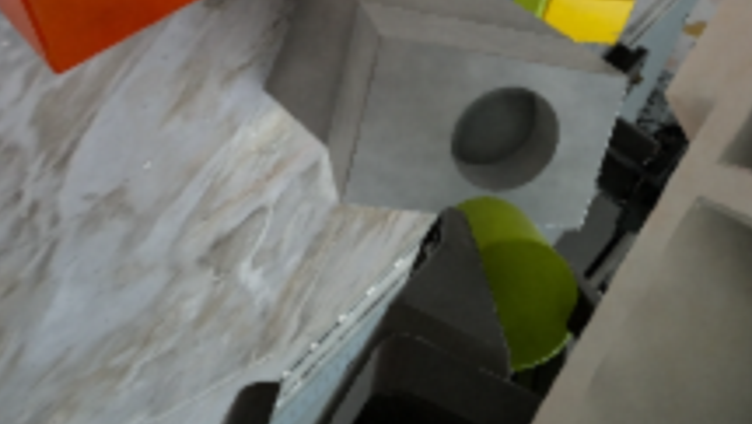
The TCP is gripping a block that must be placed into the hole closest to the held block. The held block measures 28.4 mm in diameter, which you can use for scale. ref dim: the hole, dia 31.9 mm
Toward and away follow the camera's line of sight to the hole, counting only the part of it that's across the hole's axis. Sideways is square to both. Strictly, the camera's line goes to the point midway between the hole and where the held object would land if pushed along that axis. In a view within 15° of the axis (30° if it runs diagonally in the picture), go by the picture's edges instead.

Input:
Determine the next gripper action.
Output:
Swing the block's back end 18° farther from the camera, pivoting on its leading end. Shift the block 21.2 mm right and 16.4 mm closer to the camera. Then push it straight in.
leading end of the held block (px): (484, 248)
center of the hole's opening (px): (505, 140)
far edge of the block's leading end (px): (514, 291)
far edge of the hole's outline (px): (531, 180)
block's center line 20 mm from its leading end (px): (499, 275)
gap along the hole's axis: 12.3 mm
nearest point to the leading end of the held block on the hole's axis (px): (522, 160)
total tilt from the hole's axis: 18°
